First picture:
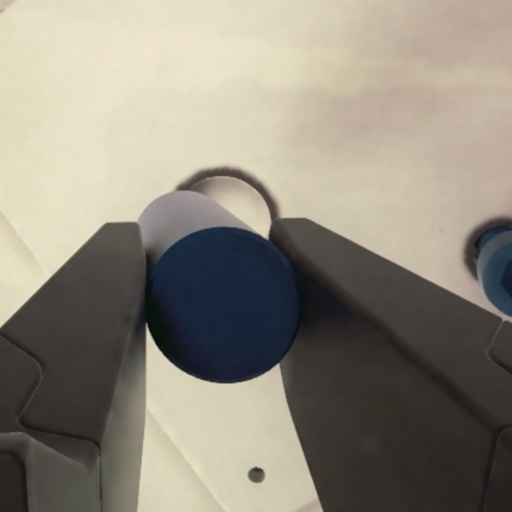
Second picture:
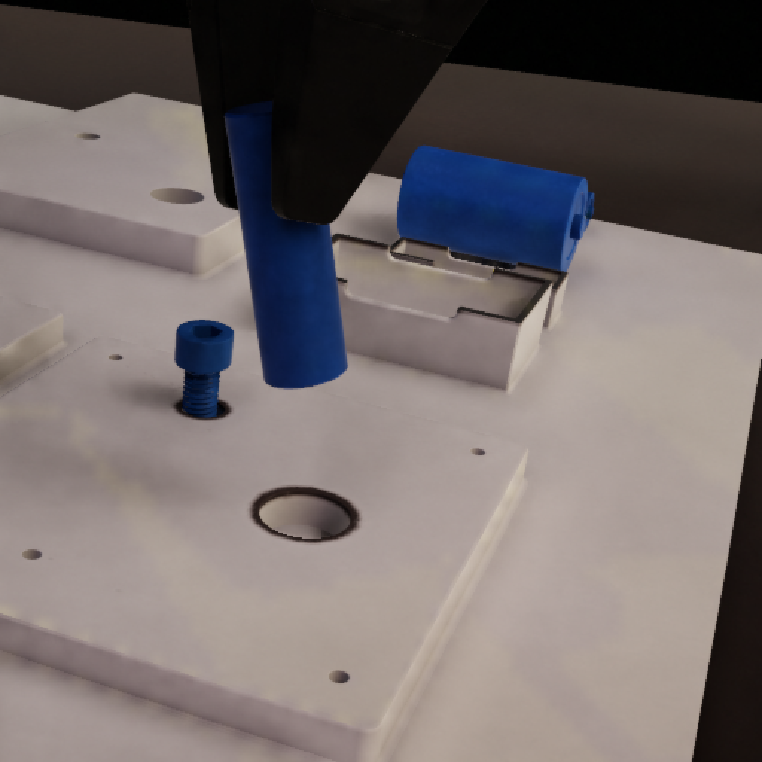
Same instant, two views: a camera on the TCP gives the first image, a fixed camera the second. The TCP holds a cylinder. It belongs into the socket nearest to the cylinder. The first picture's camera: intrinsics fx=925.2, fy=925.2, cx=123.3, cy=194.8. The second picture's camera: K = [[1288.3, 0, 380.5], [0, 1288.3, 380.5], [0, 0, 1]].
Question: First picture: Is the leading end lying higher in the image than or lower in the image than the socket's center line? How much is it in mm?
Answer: 5 mm higher

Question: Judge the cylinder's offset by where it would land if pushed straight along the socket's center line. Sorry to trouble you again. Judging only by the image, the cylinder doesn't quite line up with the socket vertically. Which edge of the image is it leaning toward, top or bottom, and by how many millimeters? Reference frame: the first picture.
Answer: Top, 5 mm

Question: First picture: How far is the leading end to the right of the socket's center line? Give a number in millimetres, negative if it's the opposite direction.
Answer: -3

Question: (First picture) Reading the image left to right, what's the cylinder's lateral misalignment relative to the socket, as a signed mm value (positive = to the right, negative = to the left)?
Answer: -3 mm

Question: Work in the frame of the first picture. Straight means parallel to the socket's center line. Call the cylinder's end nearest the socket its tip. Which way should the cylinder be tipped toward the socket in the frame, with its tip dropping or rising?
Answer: rising

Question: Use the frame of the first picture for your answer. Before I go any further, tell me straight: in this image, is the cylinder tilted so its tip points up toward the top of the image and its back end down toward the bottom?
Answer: No
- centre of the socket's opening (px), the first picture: [221, 224]
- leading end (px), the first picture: [184, 242]
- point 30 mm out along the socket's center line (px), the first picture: [205, 272]
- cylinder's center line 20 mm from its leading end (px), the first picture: [197, 262]
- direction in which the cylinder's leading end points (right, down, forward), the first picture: [-0.02, -0.08, 1.00]
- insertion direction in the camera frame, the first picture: [0.19, -0.21, 0.96]
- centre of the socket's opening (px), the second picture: [305, 513]
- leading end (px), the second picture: [306, 376]
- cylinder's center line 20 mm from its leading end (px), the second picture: [291, 270]
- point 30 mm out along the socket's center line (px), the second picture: [320, 375]
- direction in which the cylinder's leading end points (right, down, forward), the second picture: [0.11, 0.94, 0.33]
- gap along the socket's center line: 32 mm
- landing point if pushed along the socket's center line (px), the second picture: [290, 526]
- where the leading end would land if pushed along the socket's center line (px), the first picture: [205, 197]

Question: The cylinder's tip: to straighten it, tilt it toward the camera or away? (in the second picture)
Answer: Away, by 5°.
